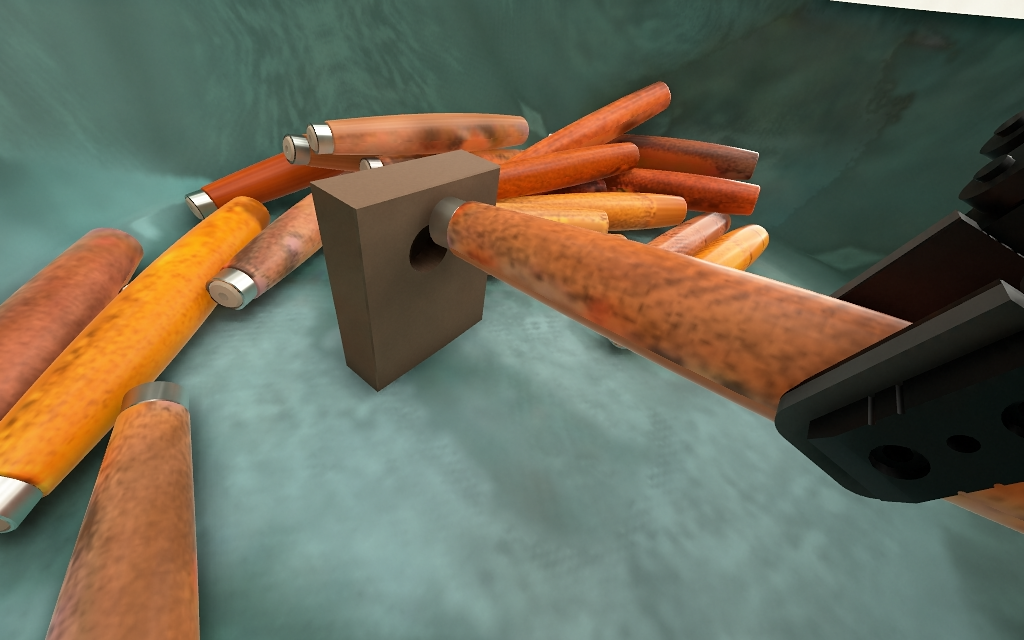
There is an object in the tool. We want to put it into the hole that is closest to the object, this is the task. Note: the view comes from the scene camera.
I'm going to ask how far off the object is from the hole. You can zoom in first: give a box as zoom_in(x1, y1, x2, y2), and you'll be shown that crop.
zoom_in(360, 80, 600, 320)
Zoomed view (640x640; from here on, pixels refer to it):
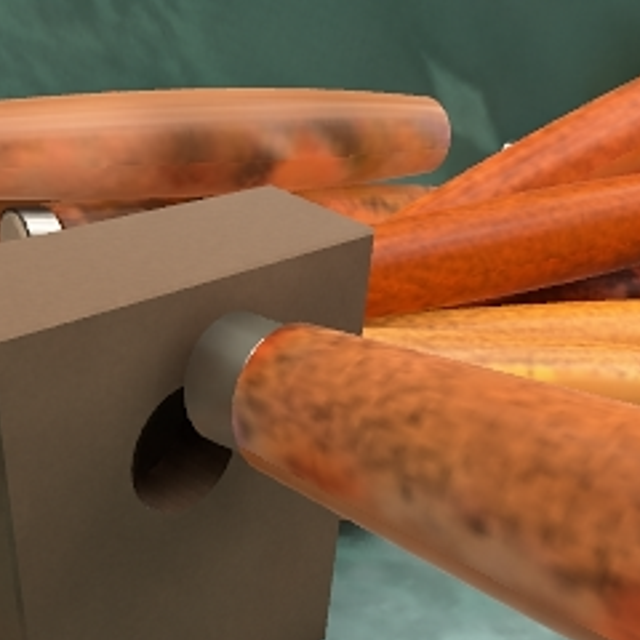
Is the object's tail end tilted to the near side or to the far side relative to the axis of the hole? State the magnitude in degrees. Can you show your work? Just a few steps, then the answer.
Leading end at (224, 374)
50 mm back along its center line: (544, 500)
If it were straight, that would be at (536, 539)
The difference has a component of 10.0 px to the near side
At about 3.06 px/mm, that's 10.0 / 3.06 = 3.3 mm
Its tail end leans asin(3.3 / 50) = 4° that way, so its leading end points to the far side
Final answer: near side, 4°
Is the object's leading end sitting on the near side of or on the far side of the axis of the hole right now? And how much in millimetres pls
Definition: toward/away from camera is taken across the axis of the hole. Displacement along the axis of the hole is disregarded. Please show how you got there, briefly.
Leading end at (224, 374), hole at (187, 449)
Gap along the axis ≈ 1.8 mm
Pushed straight in, it lands at (215, 369)
Its miss has a component of 12.0 px to the near side
Scale that way ≈ 4.82 px/mm
Offset = 12.0 / 4.82 = 2.5 mm
Final answer: near side, 2.5 mm
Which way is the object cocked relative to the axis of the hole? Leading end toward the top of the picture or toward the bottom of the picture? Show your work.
Leading end at (224, 374)
50 mm back along its center line: (544, 500)
If it were straight, that would be at (536, 539)
The difference has a component of 36.1 px toward the top of the picture
At about 8.97 px/mm, that's 36.1 / 8.97 = 4.0 mm
Its tail end leans asin(4.0 / 50) = 5° that way, so its leading end points toward the bottom of the picture
Final answer: down
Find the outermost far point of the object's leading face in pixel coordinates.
(261, 397)
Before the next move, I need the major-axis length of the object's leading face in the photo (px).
130 px
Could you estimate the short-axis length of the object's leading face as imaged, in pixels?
88 px
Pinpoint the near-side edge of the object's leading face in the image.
(183, 349)
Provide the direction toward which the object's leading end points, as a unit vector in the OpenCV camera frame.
[-0.79, -0.40, 0.46]
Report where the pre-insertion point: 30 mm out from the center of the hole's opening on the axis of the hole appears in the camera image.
(353, 546)
